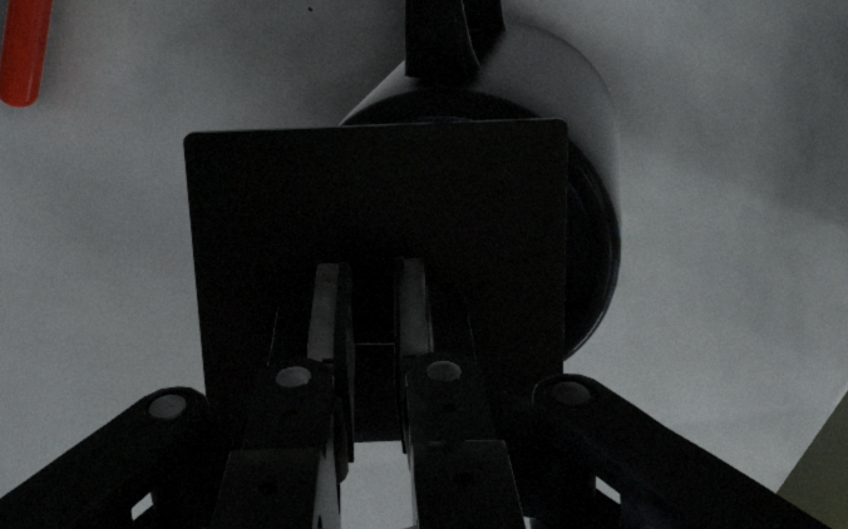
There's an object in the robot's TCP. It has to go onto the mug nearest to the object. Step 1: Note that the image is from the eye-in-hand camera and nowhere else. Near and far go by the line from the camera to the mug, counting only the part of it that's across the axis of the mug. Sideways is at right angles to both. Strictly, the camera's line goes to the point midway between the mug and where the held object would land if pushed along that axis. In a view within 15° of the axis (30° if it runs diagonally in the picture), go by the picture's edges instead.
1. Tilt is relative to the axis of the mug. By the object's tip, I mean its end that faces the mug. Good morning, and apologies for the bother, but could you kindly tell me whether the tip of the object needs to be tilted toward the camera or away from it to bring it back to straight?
Toward

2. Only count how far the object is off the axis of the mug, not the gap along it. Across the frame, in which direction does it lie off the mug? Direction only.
left

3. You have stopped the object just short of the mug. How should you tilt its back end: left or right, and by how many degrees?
Left, 12°

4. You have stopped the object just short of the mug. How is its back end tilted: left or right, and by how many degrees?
Right, 12°

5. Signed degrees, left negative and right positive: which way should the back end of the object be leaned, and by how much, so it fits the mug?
-12°
